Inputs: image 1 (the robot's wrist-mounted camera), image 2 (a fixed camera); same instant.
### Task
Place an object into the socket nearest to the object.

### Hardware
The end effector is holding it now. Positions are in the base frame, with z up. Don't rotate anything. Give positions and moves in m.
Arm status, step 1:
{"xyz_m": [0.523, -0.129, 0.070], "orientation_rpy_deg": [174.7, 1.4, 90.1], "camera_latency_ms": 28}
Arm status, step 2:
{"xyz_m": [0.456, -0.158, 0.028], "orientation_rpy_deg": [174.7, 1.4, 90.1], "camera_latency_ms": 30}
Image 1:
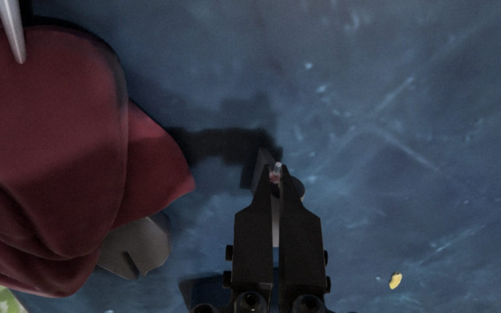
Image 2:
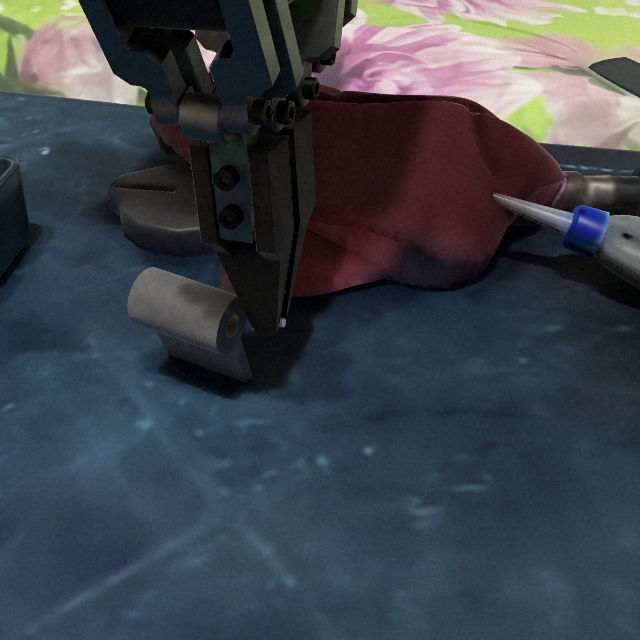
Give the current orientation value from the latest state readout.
[174.7, 1.4, 90.1]
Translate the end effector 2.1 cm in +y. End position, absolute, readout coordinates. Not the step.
[0.456, -0.137, 0.028]
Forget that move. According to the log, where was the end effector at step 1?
[0.523, -0.129, 0.070]
